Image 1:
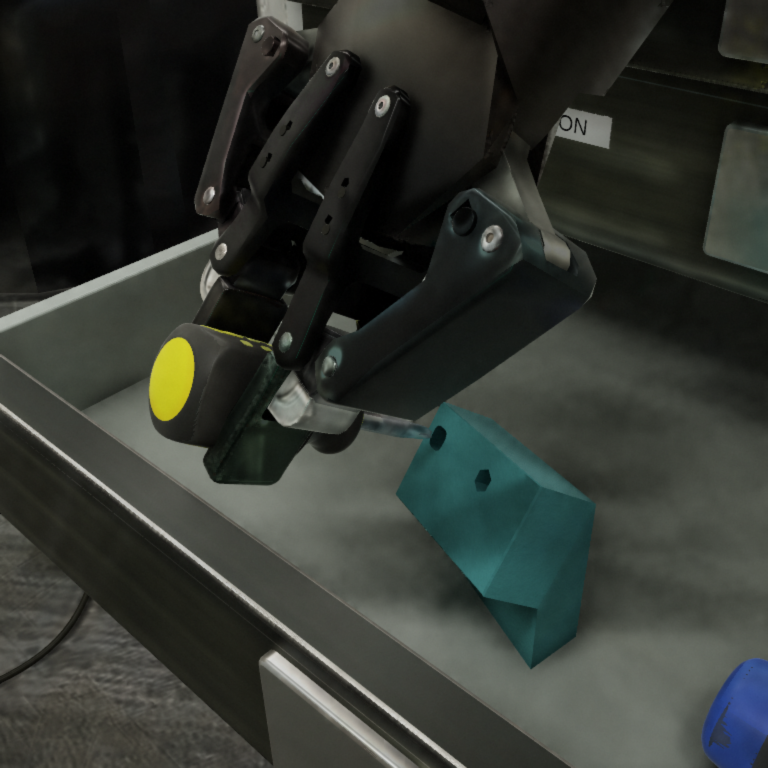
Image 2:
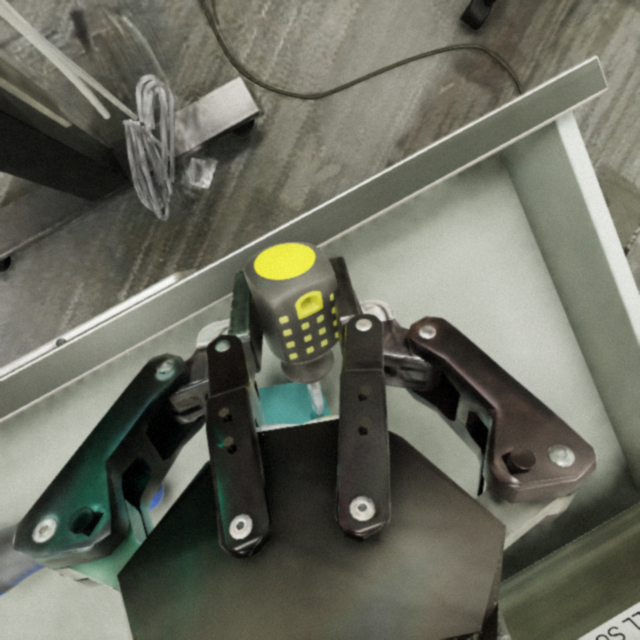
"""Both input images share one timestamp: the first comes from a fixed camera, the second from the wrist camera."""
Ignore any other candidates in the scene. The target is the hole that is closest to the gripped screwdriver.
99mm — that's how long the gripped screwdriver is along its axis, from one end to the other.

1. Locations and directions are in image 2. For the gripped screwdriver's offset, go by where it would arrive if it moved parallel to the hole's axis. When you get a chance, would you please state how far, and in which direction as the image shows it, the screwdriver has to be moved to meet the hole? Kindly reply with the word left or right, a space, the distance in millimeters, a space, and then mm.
left 1 mm
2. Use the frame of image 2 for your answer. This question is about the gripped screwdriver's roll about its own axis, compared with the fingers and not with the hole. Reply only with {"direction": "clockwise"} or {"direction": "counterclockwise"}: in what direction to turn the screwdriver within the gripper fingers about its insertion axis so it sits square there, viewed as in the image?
{"direction": "clockwise"}
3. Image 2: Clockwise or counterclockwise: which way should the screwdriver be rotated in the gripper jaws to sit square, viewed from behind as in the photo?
Clockwise
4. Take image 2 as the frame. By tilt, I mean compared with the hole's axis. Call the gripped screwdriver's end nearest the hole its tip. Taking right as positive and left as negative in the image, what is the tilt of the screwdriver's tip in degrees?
11.3°
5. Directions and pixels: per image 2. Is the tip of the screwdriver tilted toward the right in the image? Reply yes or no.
yes
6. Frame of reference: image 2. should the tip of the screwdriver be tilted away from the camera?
no
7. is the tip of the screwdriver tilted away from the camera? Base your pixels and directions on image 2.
yes
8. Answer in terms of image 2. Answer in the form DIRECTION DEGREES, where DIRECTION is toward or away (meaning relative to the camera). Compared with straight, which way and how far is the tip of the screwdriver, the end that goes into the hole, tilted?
away 3.5
